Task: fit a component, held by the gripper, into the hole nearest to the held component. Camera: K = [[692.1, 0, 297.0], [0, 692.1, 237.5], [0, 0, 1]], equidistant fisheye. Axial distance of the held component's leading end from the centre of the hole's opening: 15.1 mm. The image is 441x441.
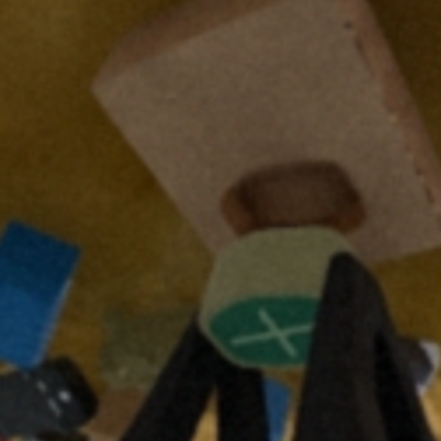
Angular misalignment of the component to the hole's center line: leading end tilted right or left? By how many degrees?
Right, 2°
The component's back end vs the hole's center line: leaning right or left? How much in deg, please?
Left, 2°
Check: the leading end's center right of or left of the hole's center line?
Right
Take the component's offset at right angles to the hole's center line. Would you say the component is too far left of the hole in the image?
No
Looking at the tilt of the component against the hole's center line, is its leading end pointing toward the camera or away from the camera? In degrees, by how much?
Toward, 1°
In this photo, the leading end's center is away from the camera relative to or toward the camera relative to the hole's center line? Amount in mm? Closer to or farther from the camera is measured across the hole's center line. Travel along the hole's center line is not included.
Away, 3 mm
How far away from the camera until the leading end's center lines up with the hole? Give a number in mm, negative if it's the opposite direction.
-3
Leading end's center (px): [288, 271]
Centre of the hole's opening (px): [291, 209]
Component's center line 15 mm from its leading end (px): [276, 328]
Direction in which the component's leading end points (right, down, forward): [0.14, -0.69, 0.71]
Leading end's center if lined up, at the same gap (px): [283, 259]
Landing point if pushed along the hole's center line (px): [296, 222]
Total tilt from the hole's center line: 2°
